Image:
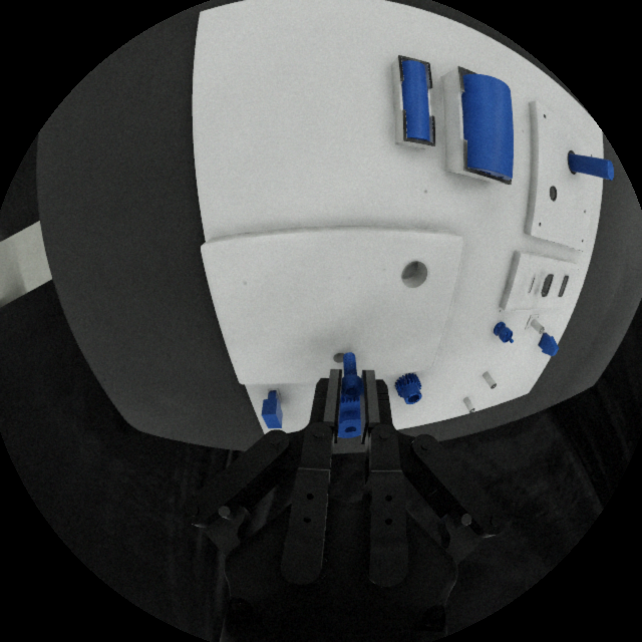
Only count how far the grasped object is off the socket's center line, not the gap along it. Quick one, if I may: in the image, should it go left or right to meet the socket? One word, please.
left

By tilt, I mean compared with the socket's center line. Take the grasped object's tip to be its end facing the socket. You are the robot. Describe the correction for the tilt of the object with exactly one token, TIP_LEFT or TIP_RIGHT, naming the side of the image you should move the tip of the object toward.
TIP_LEFT

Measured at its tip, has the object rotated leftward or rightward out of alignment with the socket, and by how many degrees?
Rightward, 6.4°

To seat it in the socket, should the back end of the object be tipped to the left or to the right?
right

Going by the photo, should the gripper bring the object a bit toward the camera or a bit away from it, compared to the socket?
A bit away from the camera, 2.8 mm.

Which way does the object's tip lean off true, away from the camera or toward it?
Toward

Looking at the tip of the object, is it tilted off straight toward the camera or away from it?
Toward

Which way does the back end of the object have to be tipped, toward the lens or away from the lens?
Toward the lens
